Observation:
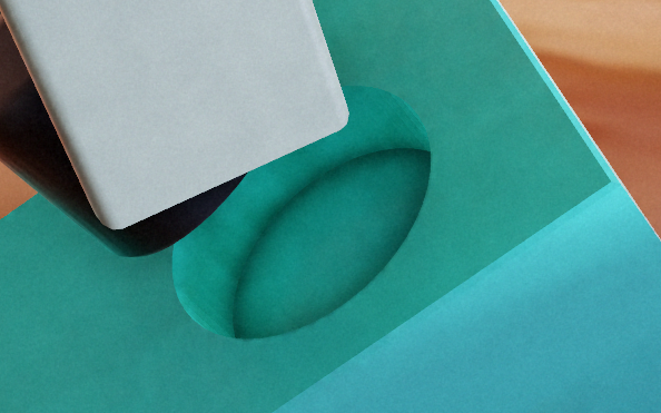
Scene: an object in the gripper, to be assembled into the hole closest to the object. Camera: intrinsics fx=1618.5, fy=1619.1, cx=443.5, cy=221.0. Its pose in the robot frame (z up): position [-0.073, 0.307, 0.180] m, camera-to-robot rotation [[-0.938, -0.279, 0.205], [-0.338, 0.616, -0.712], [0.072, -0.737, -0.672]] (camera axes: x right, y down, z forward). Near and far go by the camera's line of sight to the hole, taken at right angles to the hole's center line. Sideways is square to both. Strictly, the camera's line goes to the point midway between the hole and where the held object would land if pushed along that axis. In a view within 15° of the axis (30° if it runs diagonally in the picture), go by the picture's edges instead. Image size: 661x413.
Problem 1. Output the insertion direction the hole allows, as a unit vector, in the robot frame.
[-0.45, -0.31, -0.84]
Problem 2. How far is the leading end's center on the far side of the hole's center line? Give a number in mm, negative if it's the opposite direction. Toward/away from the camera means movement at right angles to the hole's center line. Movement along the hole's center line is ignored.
-0.4
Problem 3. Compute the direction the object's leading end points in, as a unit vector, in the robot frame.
[-0.67, -0.29, -0.69]
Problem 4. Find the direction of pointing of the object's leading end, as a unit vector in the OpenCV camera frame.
[0.67, 0.52, 0.53]
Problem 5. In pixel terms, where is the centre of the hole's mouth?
(297, 207)
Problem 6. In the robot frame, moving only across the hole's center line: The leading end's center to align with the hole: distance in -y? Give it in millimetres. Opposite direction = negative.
+1.7
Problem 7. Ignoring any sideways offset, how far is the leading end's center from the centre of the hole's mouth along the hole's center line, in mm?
15.6 mm
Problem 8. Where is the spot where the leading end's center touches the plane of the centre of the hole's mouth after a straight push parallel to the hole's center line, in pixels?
(285, 222)
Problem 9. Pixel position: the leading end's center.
(199, 134)
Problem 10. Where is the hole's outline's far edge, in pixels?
(233, 141)
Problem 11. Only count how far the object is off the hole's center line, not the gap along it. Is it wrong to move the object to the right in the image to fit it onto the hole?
No
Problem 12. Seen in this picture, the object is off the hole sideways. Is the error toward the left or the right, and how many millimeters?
Toward the left, 2.0 mm
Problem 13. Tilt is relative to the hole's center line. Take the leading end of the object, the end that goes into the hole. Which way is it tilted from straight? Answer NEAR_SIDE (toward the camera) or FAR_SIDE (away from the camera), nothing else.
NEAR_SIDE
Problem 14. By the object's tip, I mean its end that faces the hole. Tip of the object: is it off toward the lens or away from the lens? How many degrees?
Toward the lens, 12°
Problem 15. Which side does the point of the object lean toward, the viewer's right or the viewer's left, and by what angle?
The viewer's right, 9°
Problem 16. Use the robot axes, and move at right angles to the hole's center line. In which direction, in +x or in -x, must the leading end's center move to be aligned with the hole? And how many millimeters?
-x, 0.7 mm
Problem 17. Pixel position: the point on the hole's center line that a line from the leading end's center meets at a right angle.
(213, 118)
